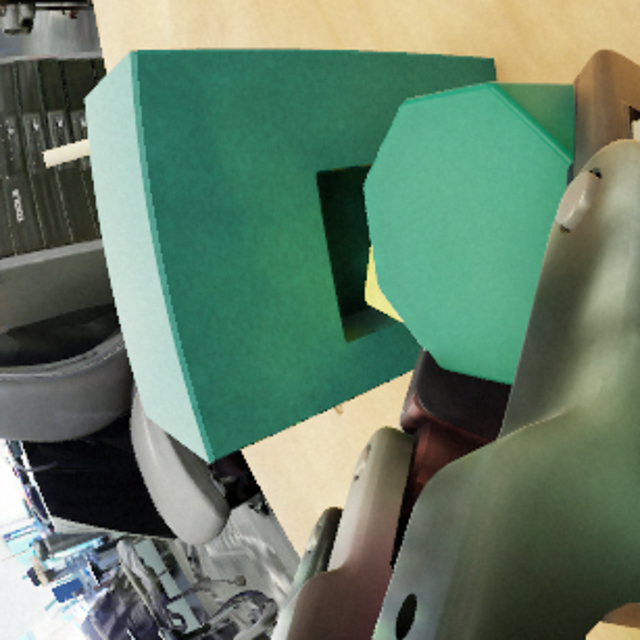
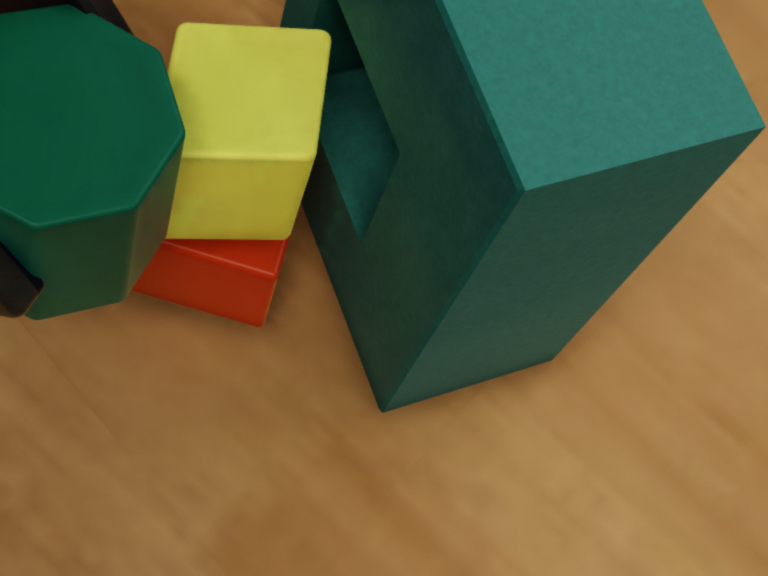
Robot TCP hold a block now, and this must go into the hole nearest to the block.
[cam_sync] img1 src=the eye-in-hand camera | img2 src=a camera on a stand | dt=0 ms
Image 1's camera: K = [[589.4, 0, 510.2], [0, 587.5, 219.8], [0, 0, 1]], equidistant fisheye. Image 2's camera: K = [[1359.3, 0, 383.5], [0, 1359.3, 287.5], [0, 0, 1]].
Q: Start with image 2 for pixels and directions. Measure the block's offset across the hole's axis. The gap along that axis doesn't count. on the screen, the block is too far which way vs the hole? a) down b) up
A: b
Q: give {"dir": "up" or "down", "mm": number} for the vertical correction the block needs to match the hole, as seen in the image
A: {"dir": "down", "mm": 1.7}
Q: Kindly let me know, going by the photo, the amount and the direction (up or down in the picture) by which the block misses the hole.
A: Up, 1.7 mm
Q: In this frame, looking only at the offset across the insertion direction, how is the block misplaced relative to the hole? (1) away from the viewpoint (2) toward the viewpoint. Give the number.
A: 2
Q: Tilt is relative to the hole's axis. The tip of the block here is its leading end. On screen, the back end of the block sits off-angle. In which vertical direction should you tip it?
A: Down
